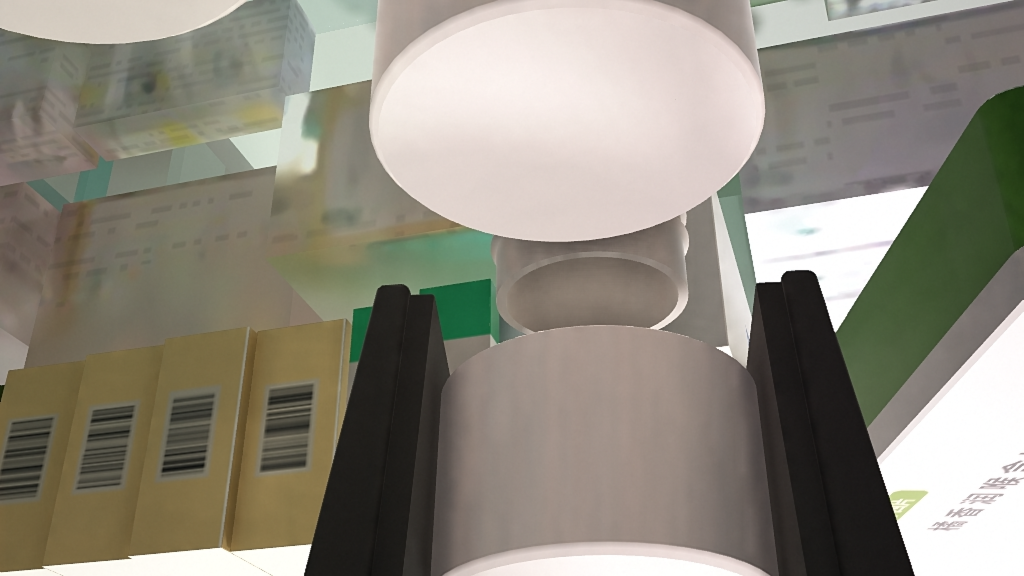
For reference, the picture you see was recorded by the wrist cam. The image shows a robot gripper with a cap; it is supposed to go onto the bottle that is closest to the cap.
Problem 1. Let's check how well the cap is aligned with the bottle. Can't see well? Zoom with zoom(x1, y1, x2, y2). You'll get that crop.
zoom(360, 76, 860, 576)
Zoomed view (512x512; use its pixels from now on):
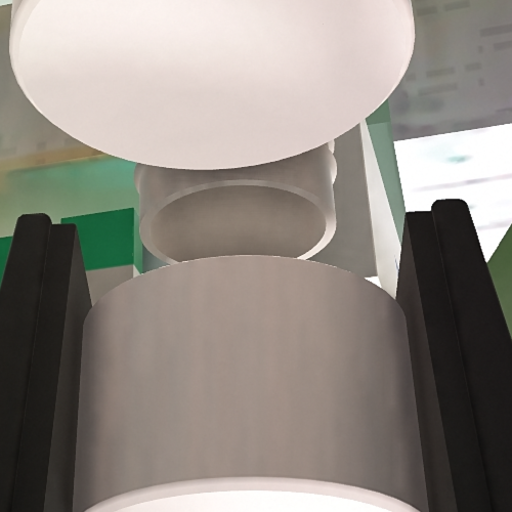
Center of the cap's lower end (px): (243, 336)
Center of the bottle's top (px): (237, 231)
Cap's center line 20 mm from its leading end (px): (247, 491)
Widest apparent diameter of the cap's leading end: 324 px
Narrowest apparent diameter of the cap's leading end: 148 px
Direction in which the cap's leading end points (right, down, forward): [0.02, -0.84, 0.55]
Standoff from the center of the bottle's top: 15.3 mm
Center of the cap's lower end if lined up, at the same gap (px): (242, 337)
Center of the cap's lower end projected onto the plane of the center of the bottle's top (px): (238, 230)
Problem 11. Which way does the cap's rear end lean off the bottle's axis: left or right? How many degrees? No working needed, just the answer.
Left, 1 degree
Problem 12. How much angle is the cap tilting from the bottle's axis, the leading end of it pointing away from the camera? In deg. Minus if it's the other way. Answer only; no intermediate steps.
4
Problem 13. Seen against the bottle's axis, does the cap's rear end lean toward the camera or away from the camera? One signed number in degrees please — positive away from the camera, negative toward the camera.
-4
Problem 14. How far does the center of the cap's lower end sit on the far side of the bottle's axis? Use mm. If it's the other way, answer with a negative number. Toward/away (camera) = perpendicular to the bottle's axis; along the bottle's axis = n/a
-0.2
